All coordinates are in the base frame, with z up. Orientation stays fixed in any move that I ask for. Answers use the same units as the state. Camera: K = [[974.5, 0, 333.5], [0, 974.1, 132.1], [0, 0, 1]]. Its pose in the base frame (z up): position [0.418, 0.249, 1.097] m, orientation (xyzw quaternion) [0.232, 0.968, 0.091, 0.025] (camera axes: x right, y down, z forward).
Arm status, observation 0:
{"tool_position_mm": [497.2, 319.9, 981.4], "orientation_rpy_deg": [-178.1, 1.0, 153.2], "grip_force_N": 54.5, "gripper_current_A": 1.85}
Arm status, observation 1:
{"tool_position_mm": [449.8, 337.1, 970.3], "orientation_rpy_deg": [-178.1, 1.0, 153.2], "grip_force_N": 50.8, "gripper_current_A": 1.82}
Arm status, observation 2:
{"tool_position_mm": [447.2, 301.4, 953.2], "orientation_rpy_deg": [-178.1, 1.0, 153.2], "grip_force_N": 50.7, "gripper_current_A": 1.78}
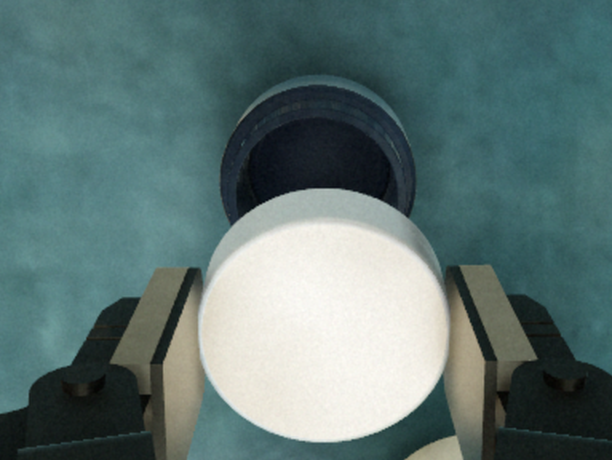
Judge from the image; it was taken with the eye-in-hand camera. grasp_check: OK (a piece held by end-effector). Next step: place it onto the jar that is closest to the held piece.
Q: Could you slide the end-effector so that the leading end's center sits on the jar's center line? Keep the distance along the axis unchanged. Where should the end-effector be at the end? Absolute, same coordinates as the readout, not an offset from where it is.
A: [445.0, 292.7, 953.2]
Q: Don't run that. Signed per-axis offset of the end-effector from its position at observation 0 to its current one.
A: [-50.0, -18.5, -28.2]
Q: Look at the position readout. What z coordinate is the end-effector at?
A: 953.2 mm
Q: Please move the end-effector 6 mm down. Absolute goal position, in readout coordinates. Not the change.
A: [447.2, 301.4, 947.2]
